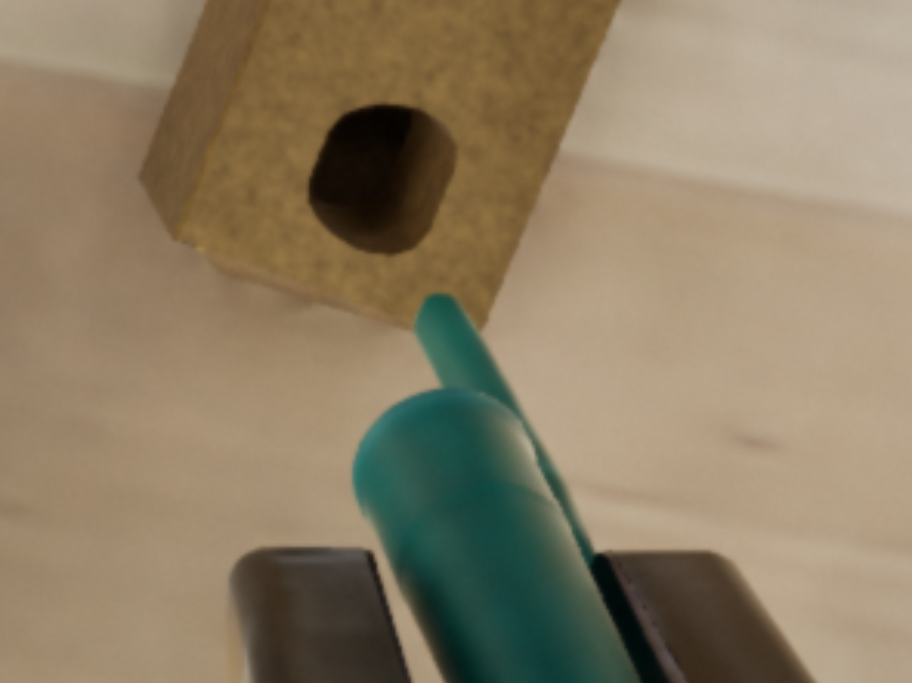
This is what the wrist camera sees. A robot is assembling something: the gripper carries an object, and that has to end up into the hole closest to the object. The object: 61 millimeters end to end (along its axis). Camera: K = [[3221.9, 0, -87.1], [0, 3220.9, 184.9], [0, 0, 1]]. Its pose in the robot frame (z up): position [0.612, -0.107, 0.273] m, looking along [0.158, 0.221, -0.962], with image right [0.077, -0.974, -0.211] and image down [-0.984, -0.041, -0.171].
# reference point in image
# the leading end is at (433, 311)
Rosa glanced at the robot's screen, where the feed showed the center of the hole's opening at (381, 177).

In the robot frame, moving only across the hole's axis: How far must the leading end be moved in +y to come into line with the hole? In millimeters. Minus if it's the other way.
0.8
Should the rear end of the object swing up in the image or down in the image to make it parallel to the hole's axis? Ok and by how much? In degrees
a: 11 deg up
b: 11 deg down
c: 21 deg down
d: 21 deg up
a
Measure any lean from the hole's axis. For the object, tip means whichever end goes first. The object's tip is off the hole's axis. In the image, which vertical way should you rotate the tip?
Down
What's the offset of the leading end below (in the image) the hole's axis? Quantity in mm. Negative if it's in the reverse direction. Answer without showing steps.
5.6
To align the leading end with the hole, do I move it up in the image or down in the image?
Up
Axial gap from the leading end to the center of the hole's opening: 12.8 mm
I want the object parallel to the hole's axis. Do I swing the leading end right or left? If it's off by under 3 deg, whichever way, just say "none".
none
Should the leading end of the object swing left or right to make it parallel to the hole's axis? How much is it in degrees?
1 deg right
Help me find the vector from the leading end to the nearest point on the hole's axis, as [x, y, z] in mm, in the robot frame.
[5.1, 0.8, 2.3]
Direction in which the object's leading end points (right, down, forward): [-0.06, -0.40, 0.92]
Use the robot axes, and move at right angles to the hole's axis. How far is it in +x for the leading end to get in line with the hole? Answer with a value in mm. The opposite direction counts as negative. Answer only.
5.1
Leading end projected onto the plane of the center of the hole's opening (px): (392, 260)
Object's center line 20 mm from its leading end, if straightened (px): (509, 404)
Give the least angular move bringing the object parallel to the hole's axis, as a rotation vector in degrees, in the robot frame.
[-2, 10, 3]
